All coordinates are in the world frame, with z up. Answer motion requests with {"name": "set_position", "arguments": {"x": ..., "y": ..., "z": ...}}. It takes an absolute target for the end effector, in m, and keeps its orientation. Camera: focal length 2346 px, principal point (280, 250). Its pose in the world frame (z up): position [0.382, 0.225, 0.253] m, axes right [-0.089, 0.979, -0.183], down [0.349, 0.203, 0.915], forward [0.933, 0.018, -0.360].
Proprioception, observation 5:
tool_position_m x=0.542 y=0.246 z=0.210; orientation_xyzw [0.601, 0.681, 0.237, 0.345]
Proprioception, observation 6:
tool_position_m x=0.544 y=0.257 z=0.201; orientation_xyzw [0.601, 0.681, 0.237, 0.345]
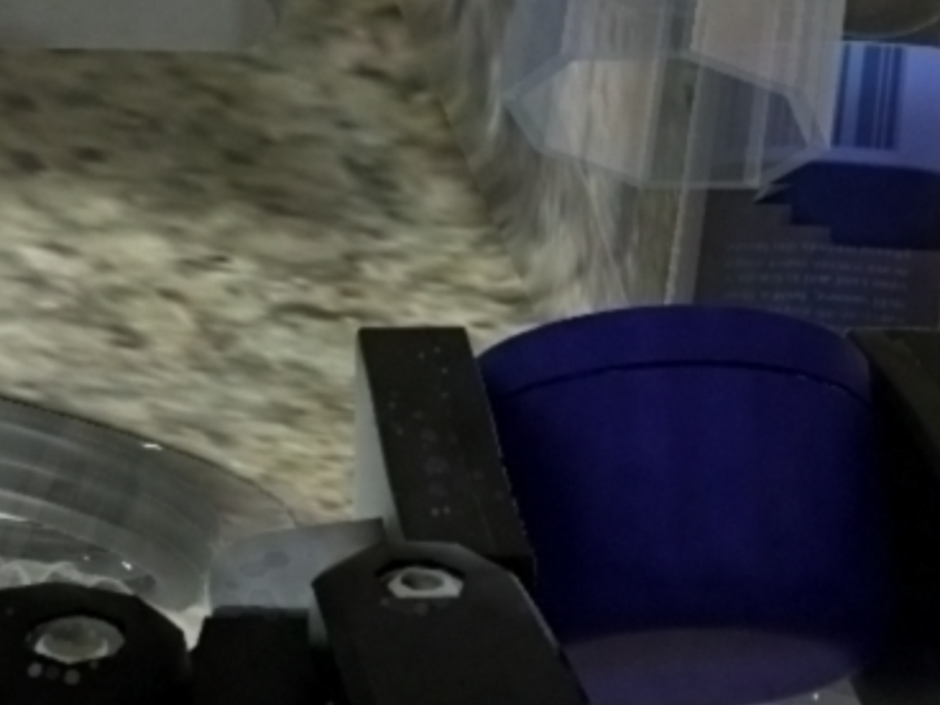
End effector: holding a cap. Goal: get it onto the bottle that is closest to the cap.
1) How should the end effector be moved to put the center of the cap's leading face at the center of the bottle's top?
{"name": "set_position", "arguments": {"x": 0.542, "y": 0.254, "z": 0.182}}

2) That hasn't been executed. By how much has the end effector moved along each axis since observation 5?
x=0.002 y=0.011 z=-0.009

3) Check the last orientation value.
[0.601, 0.681, 0.237, 0.345]
